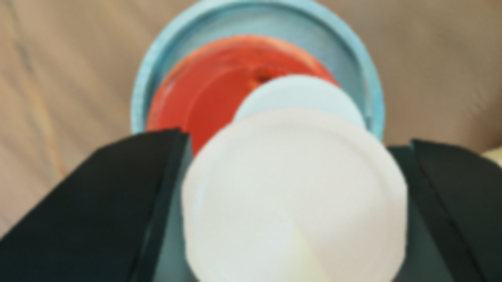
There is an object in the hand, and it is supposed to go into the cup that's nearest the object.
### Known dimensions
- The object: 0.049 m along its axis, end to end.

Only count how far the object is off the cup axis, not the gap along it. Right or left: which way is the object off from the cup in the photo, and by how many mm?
Right, 11.1 mm
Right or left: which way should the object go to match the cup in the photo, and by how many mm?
Left, 11.1 mm
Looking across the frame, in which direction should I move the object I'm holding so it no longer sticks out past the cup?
To the left.
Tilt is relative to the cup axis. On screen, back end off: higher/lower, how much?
Lower, 9°
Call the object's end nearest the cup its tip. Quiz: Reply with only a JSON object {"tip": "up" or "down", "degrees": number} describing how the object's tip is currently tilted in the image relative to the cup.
{"tip": "up", "degrees": 9}
